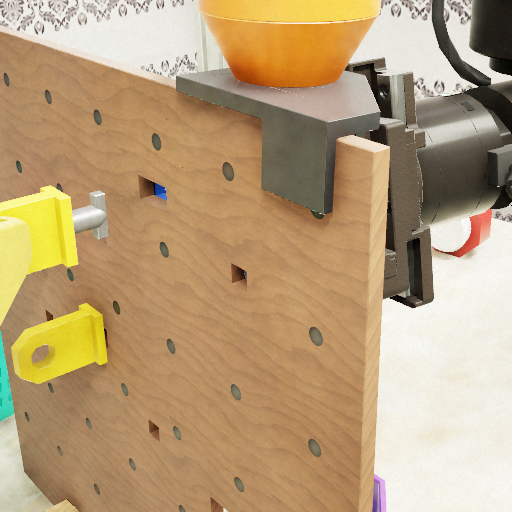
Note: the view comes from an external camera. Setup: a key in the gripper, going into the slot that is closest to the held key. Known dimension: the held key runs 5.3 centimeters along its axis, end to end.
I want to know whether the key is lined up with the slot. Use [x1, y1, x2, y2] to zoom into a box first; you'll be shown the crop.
[30, 80, 220, 270]
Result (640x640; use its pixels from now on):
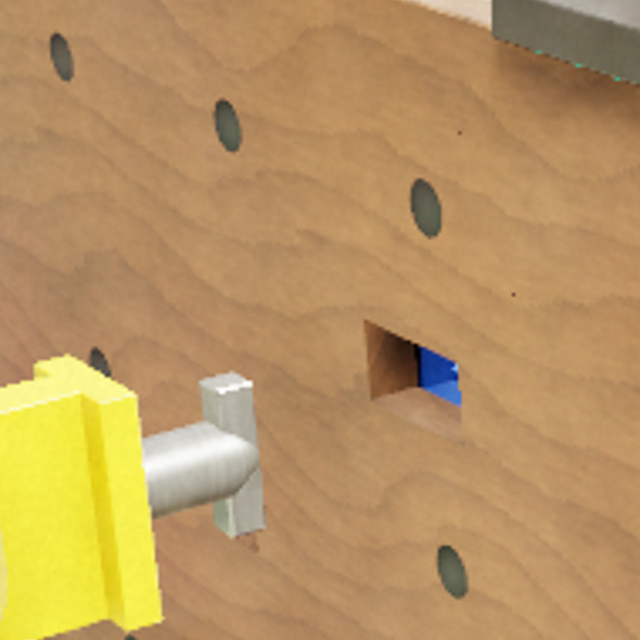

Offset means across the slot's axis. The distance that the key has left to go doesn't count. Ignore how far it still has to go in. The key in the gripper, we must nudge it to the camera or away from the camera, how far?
To the camera, 1 mm.

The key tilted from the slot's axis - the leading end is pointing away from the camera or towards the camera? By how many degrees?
Towards, 1°

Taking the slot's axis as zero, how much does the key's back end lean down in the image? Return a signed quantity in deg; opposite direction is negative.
0
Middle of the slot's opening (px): (413, 382)
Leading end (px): (250, 450)
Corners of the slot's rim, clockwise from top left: (364, 320), (458, 364), (463, 445), (371, 398)
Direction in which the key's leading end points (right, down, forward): [0.79, -0.27, 0.55]
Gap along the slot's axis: 20 mm
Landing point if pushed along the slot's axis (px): (414, 403)
